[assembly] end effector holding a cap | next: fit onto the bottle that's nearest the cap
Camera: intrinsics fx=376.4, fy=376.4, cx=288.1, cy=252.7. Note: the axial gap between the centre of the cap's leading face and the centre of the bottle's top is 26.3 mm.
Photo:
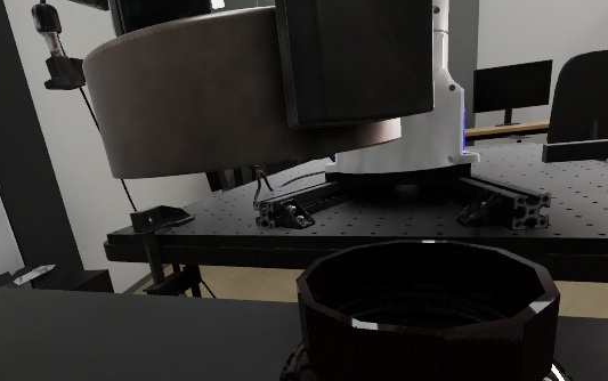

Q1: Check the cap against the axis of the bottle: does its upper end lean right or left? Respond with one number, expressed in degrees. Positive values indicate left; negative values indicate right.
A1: +1
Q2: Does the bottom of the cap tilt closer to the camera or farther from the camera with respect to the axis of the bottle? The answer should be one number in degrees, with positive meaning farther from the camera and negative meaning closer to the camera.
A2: 0
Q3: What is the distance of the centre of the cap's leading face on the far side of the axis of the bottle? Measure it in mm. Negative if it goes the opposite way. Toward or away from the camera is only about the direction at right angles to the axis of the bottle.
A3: +3
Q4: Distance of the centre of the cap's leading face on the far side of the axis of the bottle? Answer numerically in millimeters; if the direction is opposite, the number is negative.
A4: +3
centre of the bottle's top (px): (414,273)
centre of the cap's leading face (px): (258,155)
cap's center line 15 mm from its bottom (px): (246,73)
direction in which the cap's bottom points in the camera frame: [0.13, 0.94, 0.31]
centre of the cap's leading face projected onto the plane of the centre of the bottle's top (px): (274,277)
